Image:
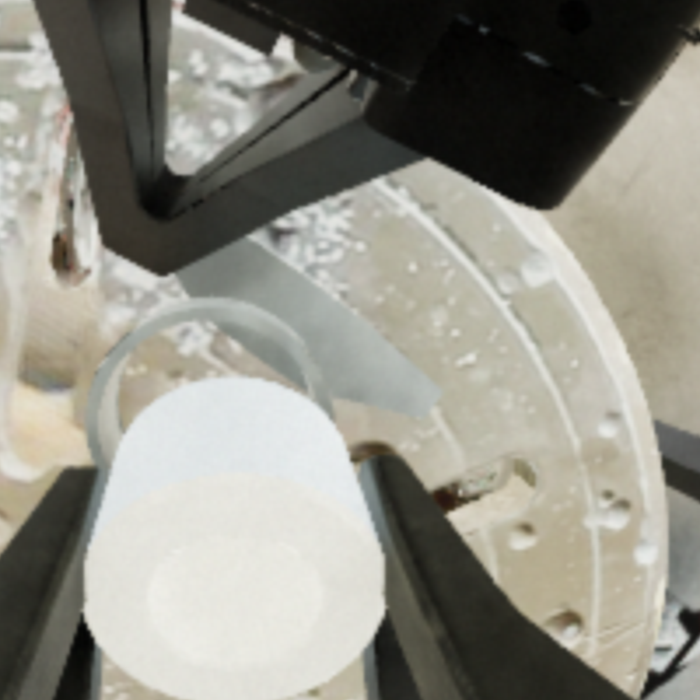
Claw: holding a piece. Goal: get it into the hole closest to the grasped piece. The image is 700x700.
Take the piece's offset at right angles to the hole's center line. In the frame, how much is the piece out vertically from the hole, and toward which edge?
5.9 mm, toward the bottom edge
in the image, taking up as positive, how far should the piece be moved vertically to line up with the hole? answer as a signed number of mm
+5.9 mm
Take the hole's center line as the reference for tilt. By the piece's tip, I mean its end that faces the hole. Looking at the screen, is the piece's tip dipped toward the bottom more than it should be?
No
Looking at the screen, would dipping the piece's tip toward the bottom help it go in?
Yes
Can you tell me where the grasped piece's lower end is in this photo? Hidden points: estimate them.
(231, 479)
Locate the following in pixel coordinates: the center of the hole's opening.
(208, 428)
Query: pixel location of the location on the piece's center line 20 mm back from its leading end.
(233, 551)
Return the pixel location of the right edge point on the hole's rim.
(320, 427)
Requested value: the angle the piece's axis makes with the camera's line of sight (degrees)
28
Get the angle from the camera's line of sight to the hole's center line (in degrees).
13
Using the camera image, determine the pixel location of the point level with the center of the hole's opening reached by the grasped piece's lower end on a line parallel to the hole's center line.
(232, 463)
